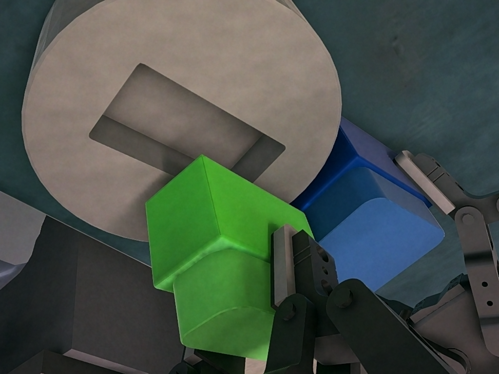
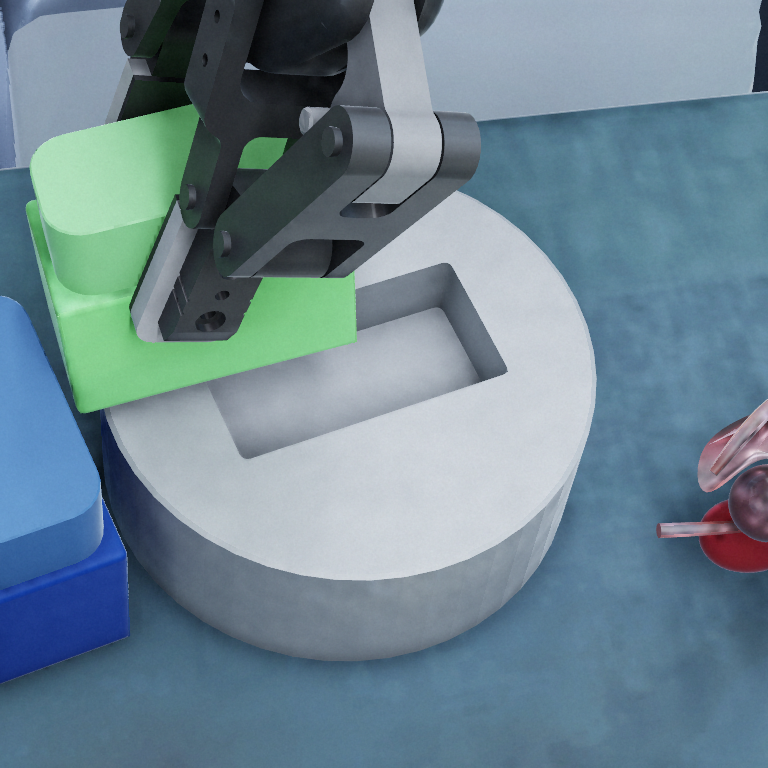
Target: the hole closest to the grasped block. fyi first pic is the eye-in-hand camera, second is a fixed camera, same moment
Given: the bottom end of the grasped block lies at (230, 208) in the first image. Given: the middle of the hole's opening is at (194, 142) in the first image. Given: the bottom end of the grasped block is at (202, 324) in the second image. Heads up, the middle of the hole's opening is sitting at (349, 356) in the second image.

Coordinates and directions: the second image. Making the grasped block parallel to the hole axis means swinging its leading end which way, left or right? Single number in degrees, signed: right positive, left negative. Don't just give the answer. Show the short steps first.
Leading end at (202, 324)
50 mm back along its center line: (182, 179)
If it were straight, that would be at (204, 185)
The difference has a component of 23.2 px left
At about 4.87 px/mm, that's 23.2 / 4.87 = 4.8 mm
Its rear end leans asin(4.8 / 50) = 6° that way, so its leading end points right
=> -6
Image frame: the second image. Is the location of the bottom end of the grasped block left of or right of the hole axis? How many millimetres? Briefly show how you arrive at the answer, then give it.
Leading end at (202, 324), hole at (349, 356)
Gap along the axis ≈ 5.5 mm
Pushed straight in, it lands at (201, 338)
Its miss has a component of 148.5 px left
Scale that way ≈ 4.37 px/mm
Offset = 148.5 / 4.37 = 34.0 mm
=> 34.0 mm left
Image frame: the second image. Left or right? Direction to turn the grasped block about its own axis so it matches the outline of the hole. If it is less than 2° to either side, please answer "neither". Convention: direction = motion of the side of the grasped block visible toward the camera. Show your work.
Across its leading end, its midline runs from (62, 359) to (338, 289)
Matched to the hole, that would run from (66, 372) to (333, 278)
So it's rolled about 6° left
=> Right
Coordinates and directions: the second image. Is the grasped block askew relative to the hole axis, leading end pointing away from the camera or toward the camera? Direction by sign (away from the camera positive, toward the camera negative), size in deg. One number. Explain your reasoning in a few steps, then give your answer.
If it were straight, the grasped block would be seen about 35° from end-on
It's seen about 37° from end-on
Its rear end leans 37 - 35 = 2° away from the camera, so its leading end points toward the camera
=> -2
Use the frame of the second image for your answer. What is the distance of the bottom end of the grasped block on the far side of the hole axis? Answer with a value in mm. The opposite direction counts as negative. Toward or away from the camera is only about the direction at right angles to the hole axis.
2.1
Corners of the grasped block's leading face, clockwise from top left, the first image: (142, 202), (201, 151), (305, 212), (252, 249)
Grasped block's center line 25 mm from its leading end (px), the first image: (244, 258)
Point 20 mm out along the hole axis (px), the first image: (201, 178)
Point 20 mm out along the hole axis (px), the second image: (355, 306)
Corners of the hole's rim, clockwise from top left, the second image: (186, 340), (448, 260), (511, 372), (242, 461)
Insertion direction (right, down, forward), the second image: [-0.09, 0.55, 0.83]
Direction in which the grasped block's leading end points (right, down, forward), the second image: [0.01, 0.57, 0.82]
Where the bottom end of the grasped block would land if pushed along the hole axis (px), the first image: (228, 198)
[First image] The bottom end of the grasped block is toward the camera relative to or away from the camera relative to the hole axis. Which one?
Away
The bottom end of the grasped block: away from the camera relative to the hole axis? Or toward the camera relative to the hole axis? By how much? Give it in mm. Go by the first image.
33.1 mm away
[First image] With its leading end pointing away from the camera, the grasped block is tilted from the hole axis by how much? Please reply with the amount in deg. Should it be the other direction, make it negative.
-6
